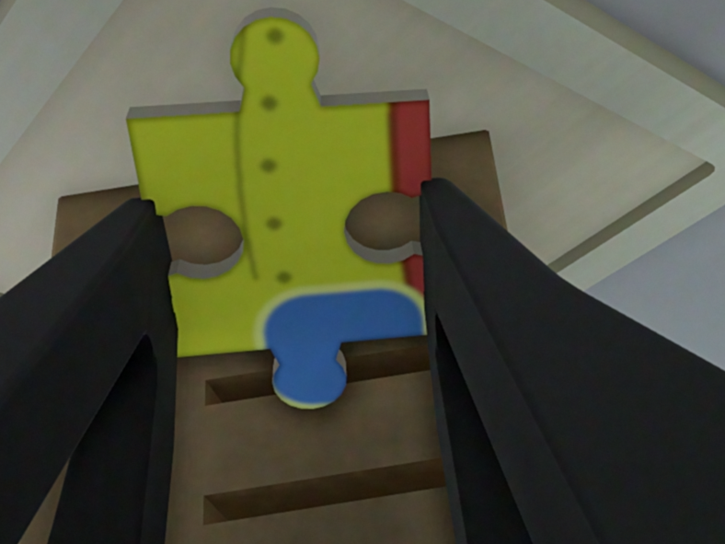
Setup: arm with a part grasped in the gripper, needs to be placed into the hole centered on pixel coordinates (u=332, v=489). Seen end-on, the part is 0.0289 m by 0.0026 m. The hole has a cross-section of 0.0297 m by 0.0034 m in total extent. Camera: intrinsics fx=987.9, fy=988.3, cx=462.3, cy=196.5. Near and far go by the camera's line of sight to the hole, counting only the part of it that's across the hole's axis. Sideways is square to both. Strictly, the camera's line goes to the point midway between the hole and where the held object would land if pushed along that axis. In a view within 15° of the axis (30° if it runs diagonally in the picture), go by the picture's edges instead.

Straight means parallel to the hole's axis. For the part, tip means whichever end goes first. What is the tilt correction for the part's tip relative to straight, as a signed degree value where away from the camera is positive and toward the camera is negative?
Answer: +20°

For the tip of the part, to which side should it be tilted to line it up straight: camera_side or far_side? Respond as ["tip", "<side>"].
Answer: ["tip", "far_side"]

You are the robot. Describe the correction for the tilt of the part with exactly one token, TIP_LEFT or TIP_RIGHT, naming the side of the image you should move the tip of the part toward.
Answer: TIP_RIGHT

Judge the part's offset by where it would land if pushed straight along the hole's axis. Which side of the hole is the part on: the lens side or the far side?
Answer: the far side

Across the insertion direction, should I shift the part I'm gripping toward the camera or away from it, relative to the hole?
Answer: I should shift it toward the camera.
